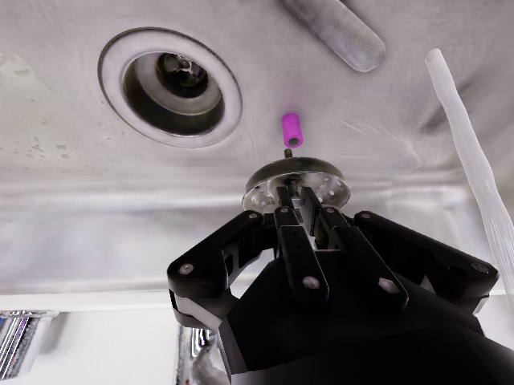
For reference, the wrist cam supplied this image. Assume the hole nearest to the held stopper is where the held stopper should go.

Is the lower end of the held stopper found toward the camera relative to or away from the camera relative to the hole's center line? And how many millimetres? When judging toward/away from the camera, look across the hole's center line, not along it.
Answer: toward, 1.7 mm
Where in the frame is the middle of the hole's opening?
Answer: (293, 141)
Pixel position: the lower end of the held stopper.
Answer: (287, 150)
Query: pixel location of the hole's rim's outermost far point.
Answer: (294, 145)
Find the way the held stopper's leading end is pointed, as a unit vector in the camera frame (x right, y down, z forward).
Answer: [-0.03, -0.86, 0.51]
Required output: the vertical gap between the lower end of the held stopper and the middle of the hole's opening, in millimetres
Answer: 10.0 mm
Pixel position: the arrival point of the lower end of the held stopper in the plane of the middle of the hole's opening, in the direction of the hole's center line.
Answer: (286, 141)
